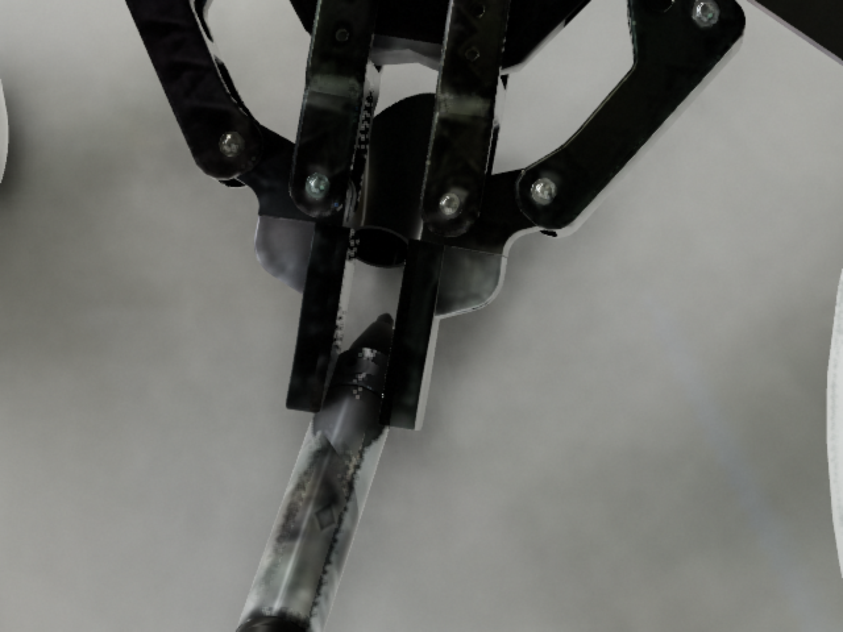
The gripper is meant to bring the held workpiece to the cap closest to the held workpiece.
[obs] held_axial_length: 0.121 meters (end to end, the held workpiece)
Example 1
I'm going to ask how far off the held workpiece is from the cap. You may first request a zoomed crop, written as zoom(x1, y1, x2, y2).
zoom(230, 210, 520, 500)
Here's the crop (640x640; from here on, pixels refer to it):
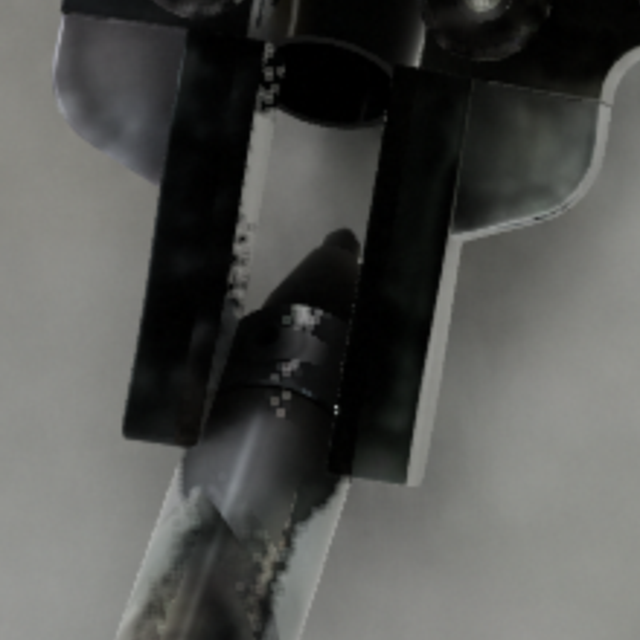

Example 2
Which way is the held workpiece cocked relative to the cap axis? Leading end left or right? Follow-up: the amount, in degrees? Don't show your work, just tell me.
Right, 3 degrees

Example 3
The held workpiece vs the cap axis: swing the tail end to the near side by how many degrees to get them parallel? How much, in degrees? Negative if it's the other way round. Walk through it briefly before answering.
If it were straight, the held workpiece would be seen about 58° from end-on
It's seen about 36° from end-on
Its tail end leans 58 - 36 = 22° to the near side, so its leading end points to the far side
=> -22

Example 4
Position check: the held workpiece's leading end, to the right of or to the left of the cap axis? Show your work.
Leading end at (346, 232), cap at (327, 82)
Gap along the axis ≈ 16.6 mm
Pushed straight in, it lands at (380, 91)
Its miss has a component of 53.8 px right
Scale that way ≈ 10.31 px/mm
Offset = 53.8 / 10.31 = 5.2 mm
=> Right
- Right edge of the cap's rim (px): (395, 99)
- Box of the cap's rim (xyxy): [258, 41, 396, 123]
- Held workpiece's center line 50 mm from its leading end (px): (241, 539)
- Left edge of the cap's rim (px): (258, 66)
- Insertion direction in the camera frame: [0.19, -0.82, 0.53]
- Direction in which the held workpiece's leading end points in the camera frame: [0.18, -0.55, 0.81]
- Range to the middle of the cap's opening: 64.8 cm
